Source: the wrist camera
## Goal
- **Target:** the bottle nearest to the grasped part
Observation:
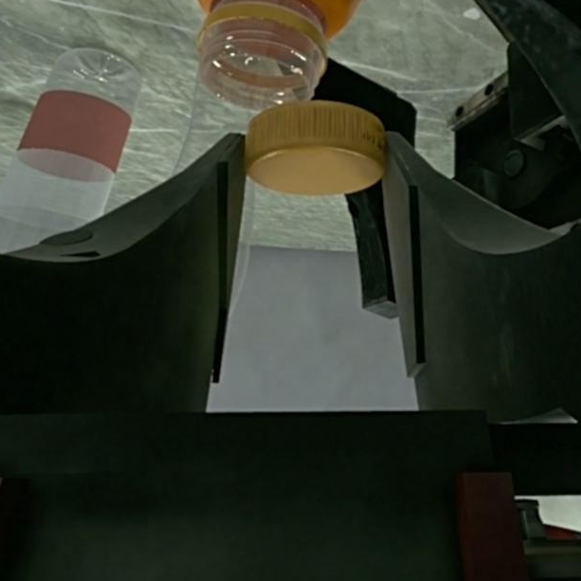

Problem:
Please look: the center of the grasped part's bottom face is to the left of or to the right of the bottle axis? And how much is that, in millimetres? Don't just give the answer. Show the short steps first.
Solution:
Leading end at (315, 133), bottle at (256, 85)
Gap along the axis ≈ 12.5 mm
Pushed straight on, it lands at (319, 97)
Its miss has a component of 63.9 px to the right
Scale that way ≈ 3.3 px/mm
Offset = 63.9 / 3.3 = 19.4 mm
=> right, 19.4 mm
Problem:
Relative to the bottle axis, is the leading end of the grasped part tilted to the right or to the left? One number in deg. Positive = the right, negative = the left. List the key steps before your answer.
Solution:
Leading end at (315, 133)
10 mm back along its center line: (315, 165)
If it were straight, that would be at (311, 165)
The difference has a component of 3.3 px to the right
At about 3.5 px/mm, that's 3.3 / 3.5 = 0.9 mm
Its back end leans asin(0.9 / 10) = 5° that way, so its leading end points to the left
=> -5
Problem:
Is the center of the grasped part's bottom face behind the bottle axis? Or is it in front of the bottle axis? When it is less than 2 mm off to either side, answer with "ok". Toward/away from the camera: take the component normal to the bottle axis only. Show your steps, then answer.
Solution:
Leading end at (315, 133), bottle at (256, 85)
Gap along the axis ≈ 12.5 mm
Pushed straight on, it lands at (319, 97)
Its miss has a component of 1.5 px away from the viewer
Scale that way ≈ 1.58 px/mm
Offset = 1.5 / 1.58 = 0.9 mm
=> ok
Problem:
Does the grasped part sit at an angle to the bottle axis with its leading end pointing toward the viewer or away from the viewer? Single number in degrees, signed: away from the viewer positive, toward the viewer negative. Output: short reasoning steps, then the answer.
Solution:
If it were straight, the grasped part would be seen about 66° from end-on
It's seen about 65° from end-on
Its back end leans 66 - 65 = 1° toward the viewer, so its leading end points away from the viewer
=> +1
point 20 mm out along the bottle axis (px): (245, 146)
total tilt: 6°
